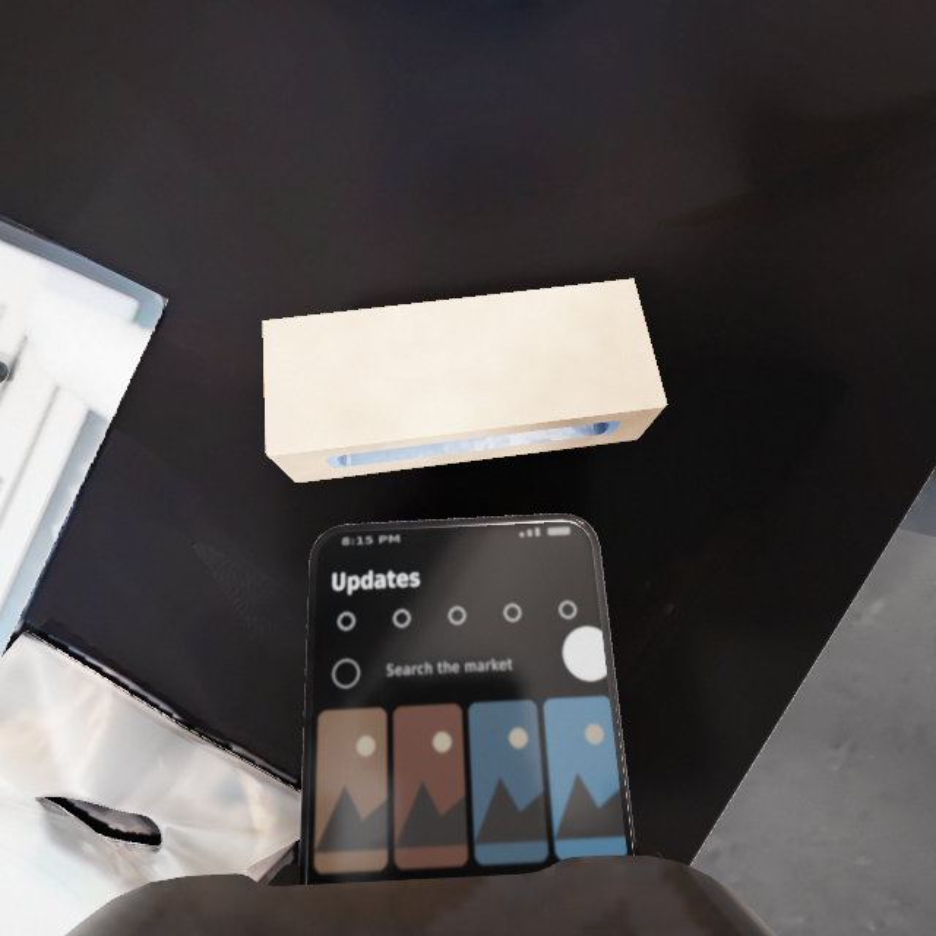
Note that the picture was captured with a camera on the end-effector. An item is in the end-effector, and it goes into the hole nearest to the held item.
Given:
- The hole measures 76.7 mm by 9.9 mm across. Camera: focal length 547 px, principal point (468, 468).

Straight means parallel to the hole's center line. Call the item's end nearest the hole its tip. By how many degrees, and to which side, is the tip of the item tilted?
5° to the right
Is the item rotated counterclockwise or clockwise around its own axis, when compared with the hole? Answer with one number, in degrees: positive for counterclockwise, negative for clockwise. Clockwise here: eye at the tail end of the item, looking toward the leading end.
1
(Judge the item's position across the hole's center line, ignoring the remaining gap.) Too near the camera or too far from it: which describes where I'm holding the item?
Too near the camera.
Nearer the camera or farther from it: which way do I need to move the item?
Farther from it.
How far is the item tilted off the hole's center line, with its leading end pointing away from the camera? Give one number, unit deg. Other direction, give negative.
-1
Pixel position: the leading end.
(453, 519)
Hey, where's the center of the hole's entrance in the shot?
(474, 444)
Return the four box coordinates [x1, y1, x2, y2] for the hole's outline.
[334, 421, 612, 467]
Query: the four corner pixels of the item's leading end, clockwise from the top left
(325, 523), (580, 510), (575, 516), (333, 528)
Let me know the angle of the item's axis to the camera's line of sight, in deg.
79 degrees
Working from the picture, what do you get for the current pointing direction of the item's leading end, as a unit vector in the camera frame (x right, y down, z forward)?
[-0.05, -0.96, 0.29]
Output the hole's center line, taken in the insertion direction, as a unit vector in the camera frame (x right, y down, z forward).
[-0.13, -0.94, 0.30]
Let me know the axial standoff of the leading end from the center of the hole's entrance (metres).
0.0210 m
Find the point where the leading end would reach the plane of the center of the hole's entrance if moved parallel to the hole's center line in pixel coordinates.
(444, 446)
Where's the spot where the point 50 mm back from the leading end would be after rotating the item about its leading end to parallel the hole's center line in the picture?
(479, 722)
